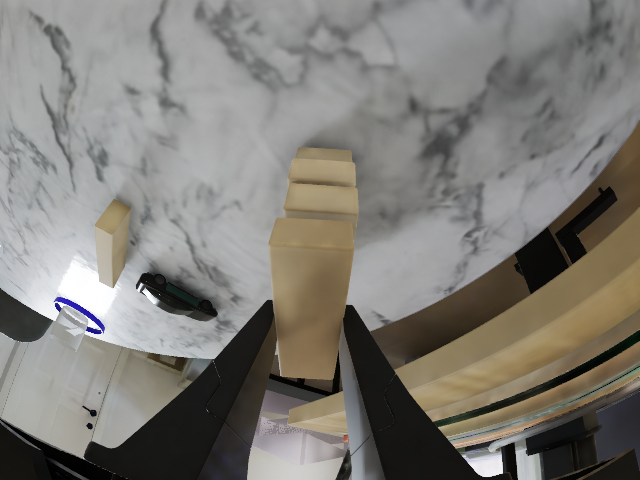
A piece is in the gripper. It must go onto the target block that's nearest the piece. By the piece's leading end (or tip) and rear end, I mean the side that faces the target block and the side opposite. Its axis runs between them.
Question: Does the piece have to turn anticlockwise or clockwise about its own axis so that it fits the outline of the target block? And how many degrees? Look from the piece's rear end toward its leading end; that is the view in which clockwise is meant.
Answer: 0 degrees
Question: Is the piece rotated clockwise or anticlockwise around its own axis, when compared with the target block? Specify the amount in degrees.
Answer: 0 degrees
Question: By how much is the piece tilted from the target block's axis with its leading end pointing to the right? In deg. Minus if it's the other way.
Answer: -1
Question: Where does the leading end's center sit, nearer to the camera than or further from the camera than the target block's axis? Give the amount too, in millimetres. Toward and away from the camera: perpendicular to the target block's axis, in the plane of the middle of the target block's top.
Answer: 2.8 mm nearer
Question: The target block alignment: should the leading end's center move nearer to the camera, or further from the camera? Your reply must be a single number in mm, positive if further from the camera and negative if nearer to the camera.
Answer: 2.8
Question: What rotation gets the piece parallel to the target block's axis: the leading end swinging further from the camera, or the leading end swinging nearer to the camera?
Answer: Nearer
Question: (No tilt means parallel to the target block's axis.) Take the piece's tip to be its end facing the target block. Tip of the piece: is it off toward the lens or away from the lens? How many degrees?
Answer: Away from the lens, 11°
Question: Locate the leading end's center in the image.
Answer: (310, 300)
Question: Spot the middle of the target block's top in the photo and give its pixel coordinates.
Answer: (317, 278)
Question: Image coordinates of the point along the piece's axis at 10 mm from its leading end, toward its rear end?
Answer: (308, 321)
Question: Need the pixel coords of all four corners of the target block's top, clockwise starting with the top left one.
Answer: (281, 208), (360, 213), (340, 322), (290, 318)
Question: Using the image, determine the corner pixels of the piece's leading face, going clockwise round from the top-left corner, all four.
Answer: (275, 215), (352, 220), (333, 354), (283, 351)
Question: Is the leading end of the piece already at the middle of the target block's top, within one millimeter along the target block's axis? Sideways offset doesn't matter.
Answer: No
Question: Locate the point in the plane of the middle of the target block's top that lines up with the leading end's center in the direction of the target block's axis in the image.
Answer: (313, 274)
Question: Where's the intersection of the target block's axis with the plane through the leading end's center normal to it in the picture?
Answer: (315, 305)
